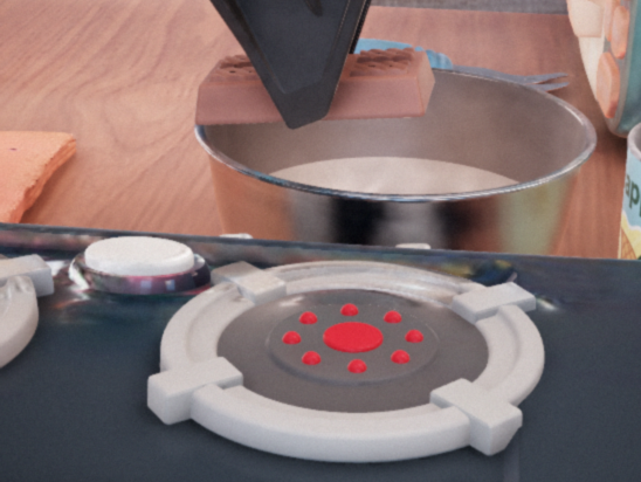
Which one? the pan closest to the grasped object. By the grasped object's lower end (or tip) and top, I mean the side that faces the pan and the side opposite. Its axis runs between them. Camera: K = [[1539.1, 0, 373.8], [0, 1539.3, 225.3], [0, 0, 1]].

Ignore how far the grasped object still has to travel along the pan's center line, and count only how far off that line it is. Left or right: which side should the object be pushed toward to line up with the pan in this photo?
right
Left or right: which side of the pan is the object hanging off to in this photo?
left
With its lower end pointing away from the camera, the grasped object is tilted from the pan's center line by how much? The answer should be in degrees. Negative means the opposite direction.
-1
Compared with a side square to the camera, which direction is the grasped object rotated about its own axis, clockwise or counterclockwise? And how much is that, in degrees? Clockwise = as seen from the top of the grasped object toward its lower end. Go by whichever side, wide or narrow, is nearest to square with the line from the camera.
Clockwise, 11 degrees
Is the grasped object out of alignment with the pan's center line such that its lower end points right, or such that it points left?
Right
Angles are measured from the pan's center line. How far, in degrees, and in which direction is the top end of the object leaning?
6° to the left
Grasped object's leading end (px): (317, 103)
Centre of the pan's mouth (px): (395, 122)
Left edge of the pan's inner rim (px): (204, 118)
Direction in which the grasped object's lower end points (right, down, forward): [0.08, 0.93, 0.37]
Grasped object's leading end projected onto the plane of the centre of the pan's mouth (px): (317, 121)
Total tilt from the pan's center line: 6 degrees
